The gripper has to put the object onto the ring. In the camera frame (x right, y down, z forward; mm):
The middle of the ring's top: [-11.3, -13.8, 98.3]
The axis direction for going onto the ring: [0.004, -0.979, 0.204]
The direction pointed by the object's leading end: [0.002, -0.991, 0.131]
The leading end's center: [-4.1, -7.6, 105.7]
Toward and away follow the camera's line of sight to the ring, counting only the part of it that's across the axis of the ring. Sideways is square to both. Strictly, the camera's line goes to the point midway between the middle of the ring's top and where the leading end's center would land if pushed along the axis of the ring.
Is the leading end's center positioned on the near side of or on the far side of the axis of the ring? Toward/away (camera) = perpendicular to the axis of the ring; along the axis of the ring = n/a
Far side
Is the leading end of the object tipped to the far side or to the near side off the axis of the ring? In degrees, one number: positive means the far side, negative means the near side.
-4
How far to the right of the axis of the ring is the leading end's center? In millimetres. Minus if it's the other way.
+7.9
